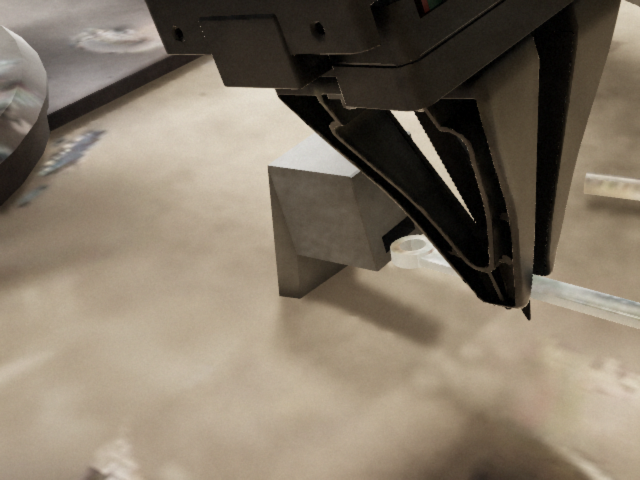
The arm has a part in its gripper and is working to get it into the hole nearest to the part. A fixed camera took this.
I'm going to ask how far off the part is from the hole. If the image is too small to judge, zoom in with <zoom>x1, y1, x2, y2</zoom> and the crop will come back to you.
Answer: <zoom>350, 190, 470, 310</zoom>
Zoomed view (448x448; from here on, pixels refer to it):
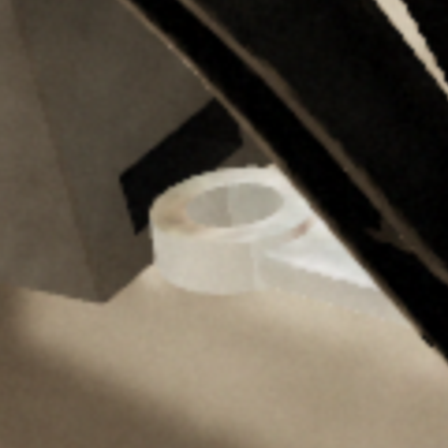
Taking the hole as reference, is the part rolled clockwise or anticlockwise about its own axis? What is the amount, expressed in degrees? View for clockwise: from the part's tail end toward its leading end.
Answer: 7° clockwise
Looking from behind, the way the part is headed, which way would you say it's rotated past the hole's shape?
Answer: Clockwise.
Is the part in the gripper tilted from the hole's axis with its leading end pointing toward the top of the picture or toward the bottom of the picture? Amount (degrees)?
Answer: 4° up
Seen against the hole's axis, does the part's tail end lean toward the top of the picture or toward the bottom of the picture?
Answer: Down
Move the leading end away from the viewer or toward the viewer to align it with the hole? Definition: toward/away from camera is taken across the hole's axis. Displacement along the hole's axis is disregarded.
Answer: Away
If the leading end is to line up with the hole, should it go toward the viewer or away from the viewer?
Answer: Away
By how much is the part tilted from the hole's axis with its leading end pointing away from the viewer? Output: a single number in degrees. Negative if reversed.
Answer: -1
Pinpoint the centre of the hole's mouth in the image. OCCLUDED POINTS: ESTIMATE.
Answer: [182, 160]
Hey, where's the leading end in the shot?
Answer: [173, 212]
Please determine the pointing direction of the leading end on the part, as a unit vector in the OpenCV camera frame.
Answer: [-0.71, -0.20, 0.68]
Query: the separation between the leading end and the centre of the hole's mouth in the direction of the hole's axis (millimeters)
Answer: 4
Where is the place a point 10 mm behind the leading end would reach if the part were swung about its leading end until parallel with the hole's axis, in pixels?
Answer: [279, 232]
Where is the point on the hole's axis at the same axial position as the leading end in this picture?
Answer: [219, 166]
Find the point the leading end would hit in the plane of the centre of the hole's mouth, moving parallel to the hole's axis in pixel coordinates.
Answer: [135, 204]
